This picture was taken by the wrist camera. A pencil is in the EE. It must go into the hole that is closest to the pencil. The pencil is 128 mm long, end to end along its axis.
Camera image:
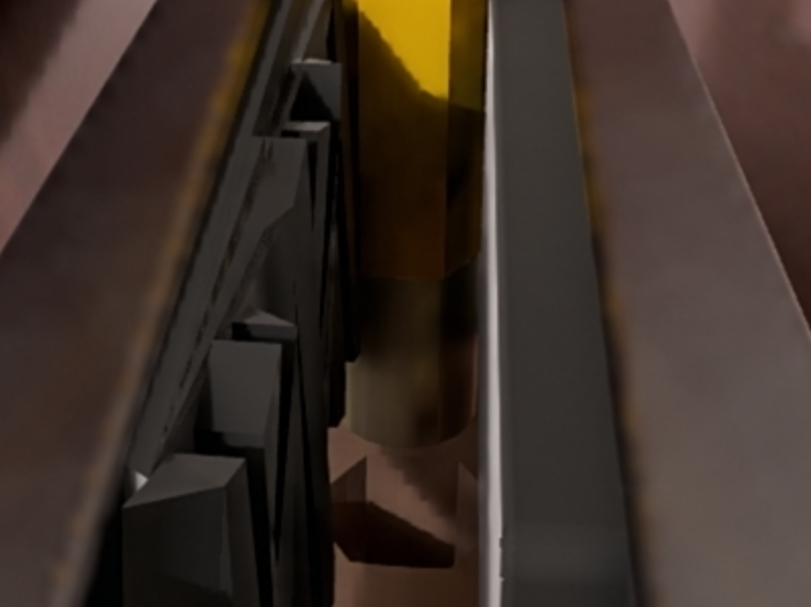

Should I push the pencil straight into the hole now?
Yes. It's lined up and straight, so slide it straight in.
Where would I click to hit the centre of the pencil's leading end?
[406, 406]
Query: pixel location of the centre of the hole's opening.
[406, 509]
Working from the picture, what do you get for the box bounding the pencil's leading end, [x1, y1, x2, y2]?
[338, 368, 474, 448]
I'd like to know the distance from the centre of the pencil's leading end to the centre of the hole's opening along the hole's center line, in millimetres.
7 mm
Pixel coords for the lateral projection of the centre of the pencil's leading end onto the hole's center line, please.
[409, 406]
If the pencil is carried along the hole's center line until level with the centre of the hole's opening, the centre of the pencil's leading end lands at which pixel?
[403, 509]
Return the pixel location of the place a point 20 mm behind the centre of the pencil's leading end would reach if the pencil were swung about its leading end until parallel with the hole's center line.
[414, 53]
